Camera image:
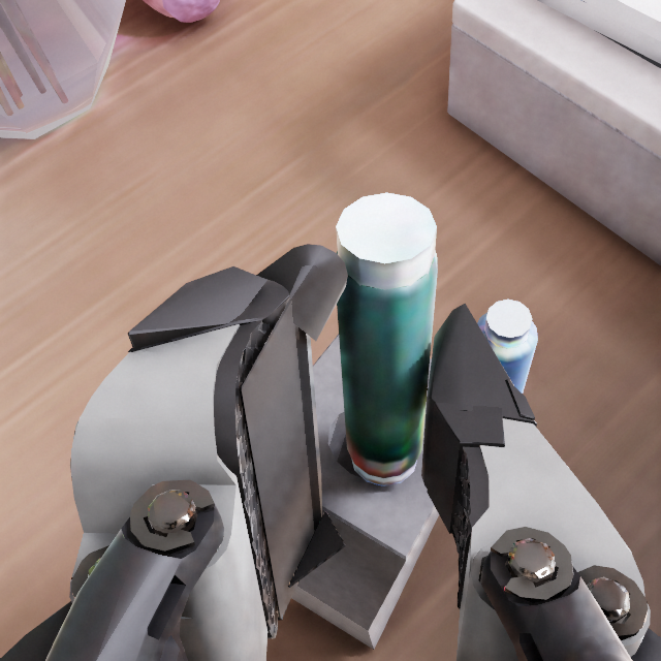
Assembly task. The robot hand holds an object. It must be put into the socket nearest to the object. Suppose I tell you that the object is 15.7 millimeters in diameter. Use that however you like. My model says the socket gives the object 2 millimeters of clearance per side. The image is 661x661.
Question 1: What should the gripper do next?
Tilt the object's tail end 10° right and 8° to the far side, pivoting on its leading end. Shift the object 4 mm left and 4 mm to the far side. Then slide it straight in.
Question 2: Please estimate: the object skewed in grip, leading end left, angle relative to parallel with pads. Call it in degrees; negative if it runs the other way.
0
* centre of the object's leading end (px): (384, 455)
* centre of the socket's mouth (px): (371, 442)
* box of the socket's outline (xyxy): [328, 406, 414, 480]
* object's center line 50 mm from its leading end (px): (385, 304)
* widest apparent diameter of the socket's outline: 90 px
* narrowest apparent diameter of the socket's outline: 71 px
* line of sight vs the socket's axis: 36°
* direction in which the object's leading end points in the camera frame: [0.05, 0.62, 0.79]
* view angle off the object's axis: 29°
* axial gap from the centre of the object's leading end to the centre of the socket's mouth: 3 mm
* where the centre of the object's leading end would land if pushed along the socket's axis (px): (381, 463)
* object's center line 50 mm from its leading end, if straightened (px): (450, 290)
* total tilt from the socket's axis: 13°
